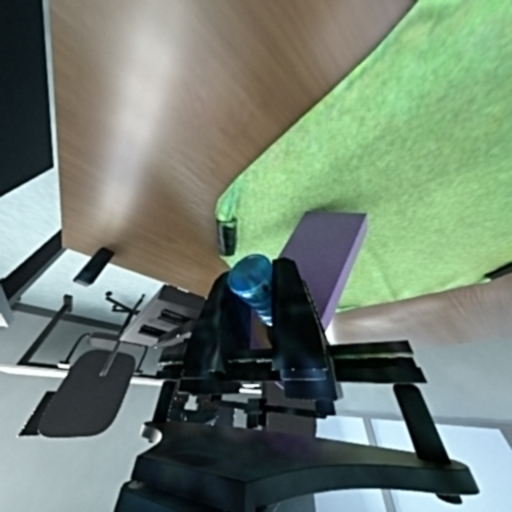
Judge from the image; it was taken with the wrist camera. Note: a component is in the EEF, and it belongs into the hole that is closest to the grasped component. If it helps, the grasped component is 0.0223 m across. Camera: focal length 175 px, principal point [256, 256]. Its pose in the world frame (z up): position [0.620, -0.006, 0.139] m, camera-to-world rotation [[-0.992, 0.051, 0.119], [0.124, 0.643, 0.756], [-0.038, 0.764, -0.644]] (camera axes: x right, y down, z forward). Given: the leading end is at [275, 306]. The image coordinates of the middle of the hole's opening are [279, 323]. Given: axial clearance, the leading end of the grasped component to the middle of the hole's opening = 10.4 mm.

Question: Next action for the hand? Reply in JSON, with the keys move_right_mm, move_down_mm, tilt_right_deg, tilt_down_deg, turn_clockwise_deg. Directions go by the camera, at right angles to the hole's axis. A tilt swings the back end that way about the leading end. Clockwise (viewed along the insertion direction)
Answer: {"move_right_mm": -1.8, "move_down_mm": 6.1, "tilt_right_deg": 0, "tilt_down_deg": 4, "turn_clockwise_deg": 0}
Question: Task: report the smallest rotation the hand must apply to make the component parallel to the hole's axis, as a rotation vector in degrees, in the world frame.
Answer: [-4, -1, 0]
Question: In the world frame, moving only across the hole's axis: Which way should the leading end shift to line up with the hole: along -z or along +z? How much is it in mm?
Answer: 6.2 mm +z
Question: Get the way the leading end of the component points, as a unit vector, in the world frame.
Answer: [-0.31, 0.95, 0.07]
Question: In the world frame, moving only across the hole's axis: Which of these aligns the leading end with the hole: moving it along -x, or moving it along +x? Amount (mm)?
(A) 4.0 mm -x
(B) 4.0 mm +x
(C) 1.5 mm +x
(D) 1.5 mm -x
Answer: C
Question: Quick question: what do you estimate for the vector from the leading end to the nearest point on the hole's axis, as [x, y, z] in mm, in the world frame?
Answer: [1.5, 0.5, 6.2]
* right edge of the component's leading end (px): [293, 302]
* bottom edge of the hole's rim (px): [281, 347]
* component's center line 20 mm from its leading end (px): [261, 288]
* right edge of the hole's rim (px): [301, 319]
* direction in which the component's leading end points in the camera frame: [0.42, 0.65, 0.63]
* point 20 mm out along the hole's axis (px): [266, 310]
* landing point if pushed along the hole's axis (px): [280, 312]
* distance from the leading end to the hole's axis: 6.4 mm
